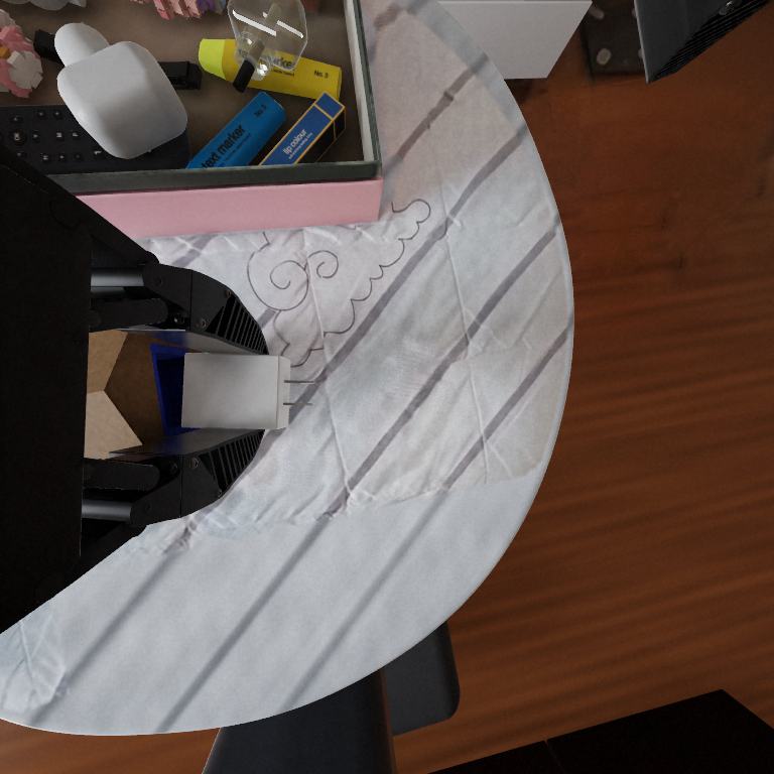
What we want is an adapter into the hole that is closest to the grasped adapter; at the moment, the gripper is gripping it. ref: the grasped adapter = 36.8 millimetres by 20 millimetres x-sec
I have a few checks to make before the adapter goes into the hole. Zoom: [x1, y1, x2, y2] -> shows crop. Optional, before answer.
[80, 280, 330, 530]
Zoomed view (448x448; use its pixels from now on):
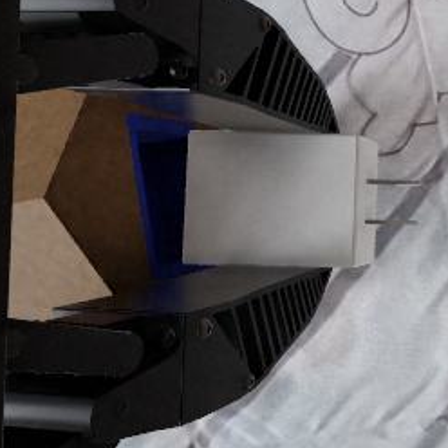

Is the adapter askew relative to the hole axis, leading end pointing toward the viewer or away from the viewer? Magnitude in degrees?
6 deg toward

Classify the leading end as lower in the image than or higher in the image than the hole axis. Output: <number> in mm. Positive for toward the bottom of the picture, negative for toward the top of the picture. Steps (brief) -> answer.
Leading end at [203, 197], hole at [174, 196]
Gap along the axis ≈ 8.8 mm
Pushed straight in, it lands at [176, 202]
Its miss has a component of 6.5 px toward the bottom of the picture
Scale that way ≈ 3.47 px/mm
Offset = 6.5 / 3.47 = 1.9 mm
=> 1.9

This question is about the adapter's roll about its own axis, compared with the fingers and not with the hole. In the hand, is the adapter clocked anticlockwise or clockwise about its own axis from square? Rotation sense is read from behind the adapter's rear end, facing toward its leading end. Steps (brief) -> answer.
Across its leading end, its midline runs from [200, 261] to [207, 134]
Square in the fingers, that would run from [202, 261] to [205, 134]
So it's rolled about 2° clockwise
=> clockwise

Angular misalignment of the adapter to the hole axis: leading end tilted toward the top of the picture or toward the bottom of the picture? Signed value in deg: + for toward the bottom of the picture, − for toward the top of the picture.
-12

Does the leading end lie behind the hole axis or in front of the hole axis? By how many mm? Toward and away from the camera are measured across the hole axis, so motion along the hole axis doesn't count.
0.1 mm behind

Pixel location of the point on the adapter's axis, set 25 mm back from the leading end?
[291, 199]

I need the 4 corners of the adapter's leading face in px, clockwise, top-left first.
[186, 129], [225, 139], [219, 259], [179, 264]

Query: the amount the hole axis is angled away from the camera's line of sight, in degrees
52

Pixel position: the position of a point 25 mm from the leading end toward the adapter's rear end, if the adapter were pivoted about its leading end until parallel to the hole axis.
[284, 183]
